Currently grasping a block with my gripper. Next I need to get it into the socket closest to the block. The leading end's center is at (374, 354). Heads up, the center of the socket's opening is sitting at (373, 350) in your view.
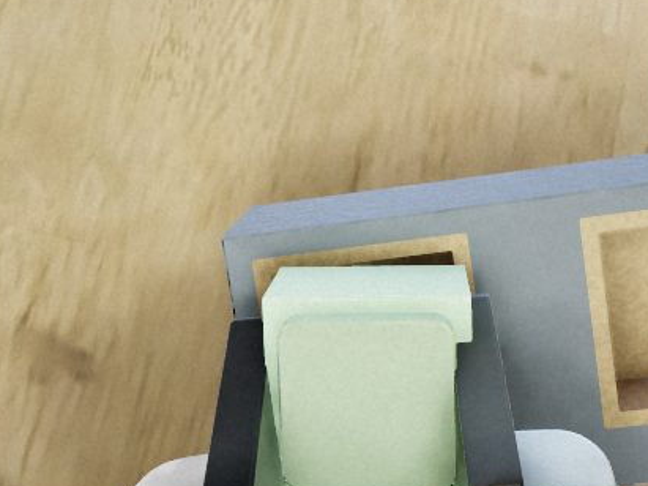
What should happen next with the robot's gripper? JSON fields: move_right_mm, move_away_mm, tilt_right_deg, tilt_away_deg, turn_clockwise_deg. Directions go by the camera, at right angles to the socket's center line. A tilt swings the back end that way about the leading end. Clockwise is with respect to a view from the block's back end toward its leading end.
{"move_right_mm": -0.2, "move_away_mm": 0.3, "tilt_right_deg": 0, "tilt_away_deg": 0, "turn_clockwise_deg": -6}
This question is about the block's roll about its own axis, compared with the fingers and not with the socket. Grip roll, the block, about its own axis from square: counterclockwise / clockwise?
Clockwise
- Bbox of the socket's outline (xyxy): [269, 250, 477, 446]
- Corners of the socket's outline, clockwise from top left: (269, 273), (453, 250), (477, 427), (297, 446)
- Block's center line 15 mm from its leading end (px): (370, 386)
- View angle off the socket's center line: 19°
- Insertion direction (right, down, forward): [0.08, -0.13, 0.99]
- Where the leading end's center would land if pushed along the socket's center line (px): (374, 349)
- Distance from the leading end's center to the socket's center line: 0 mm
